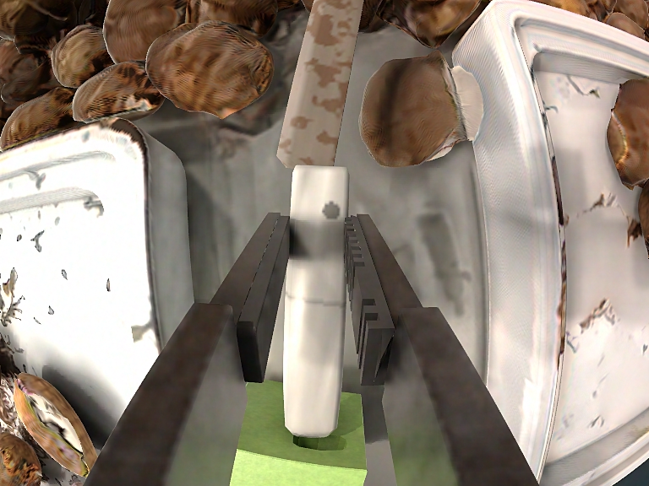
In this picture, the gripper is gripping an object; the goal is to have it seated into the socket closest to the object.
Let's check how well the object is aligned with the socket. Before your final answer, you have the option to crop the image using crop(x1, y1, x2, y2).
crop(190, 210, 450, 470)
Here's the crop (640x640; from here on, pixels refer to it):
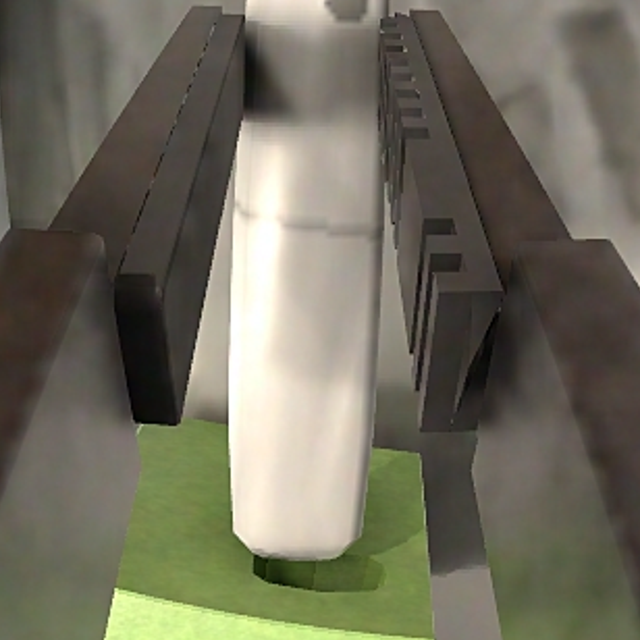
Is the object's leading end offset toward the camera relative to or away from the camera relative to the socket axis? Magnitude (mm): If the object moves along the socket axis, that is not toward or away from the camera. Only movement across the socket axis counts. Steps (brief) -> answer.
Leading end at (296, 552), socket at (319, 570)
Gap along the axis ≈ 1.4 mm
Pushed straight in, it lands at (295, 559)
Its miss has a component of 7.1 px away from the camera
Scale that way ≈ 3.76 px/mm
Offset = 7.1 / 3.76 = 1.9 mm
Final answer: Away, 1.9 mm
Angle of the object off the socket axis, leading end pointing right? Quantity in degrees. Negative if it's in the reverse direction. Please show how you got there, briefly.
Leading end at (296, 552)
50 mm back along its center line: (309, 268)
If it were straight, that would be at (341, 257)
The difference has a component of 28.1 px left
At about 7.59 px/mm, that's 28.1 / 7.59 = 3.7 mm
Its rear end leans asin(3.7 / 50) = 4° that way, so its leading end points right
Final answer: 4
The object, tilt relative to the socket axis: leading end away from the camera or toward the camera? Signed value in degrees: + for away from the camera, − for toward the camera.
7
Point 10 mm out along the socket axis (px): (328, 521)
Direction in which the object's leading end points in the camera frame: [-0.05, 0.98, 0.17]
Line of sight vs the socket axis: 51°
